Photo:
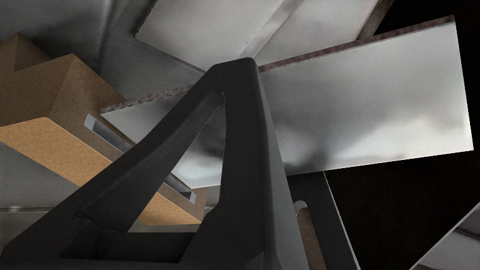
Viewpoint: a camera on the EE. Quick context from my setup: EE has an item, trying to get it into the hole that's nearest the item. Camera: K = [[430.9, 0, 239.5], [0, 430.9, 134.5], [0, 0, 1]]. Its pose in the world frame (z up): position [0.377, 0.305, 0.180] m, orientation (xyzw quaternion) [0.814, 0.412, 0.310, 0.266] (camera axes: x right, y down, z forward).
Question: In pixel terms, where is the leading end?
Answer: (152, 153)

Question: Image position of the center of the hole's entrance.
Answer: (148, 165)

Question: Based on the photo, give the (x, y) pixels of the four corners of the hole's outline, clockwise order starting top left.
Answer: (95, 119), (191, 191), (189, 200), (91, 130)

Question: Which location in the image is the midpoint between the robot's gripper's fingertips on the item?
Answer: (275, 123)

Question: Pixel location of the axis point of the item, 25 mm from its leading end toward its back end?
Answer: (204, 143)

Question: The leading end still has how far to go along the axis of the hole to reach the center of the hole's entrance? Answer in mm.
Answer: 2.2 mm

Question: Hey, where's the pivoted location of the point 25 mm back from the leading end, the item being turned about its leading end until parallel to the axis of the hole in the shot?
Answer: (203, 145)

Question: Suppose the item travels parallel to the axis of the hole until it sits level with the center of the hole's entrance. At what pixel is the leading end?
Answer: (147, 153)

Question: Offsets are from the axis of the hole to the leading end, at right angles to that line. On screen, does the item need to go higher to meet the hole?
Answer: No

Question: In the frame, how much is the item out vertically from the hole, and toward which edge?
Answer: 4.6 mm, toward the top edge

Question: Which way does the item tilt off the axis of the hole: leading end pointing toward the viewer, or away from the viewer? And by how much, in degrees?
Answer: 1.7° toward

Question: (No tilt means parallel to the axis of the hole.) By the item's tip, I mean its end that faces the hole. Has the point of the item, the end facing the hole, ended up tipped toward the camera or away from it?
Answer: Toward the camera

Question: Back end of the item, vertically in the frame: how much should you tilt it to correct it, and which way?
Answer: 1.9°, down

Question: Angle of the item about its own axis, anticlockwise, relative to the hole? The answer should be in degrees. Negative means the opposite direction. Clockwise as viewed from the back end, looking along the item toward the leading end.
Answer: -1.4

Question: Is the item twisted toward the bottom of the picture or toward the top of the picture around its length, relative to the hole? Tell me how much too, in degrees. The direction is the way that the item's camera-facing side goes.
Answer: 1.4° up

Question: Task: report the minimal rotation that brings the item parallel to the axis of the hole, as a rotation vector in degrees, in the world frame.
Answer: [3, 0, 0]

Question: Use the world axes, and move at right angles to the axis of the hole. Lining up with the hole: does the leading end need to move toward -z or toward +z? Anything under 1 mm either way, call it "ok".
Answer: +z

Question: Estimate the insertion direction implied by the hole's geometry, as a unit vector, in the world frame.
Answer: [0.00, -0.88, -0.47]
